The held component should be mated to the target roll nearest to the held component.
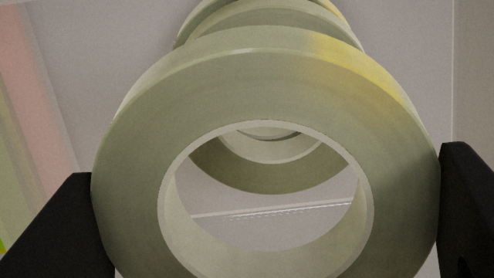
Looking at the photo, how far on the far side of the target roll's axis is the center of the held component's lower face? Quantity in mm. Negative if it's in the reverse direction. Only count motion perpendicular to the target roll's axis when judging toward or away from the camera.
-11.9
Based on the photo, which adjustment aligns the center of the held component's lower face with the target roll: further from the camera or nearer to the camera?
Further
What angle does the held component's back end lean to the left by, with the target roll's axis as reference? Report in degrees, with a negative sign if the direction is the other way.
+1
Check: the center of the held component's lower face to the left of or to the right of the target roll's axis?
Left
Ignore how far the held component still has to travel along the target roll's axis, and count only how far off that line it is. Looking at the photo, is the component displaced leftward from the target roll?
Yes
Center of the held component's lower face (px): (265, 179)
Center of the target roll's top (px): (272, 108)
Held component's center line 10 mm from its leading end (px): (264, 215)
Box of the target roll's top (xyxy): [167, 7, 378, 195]
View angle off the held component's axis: 32°
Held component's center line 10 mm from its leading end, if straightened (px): (265, 215)
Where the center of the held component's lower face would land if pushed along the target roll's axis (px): (265, 63)
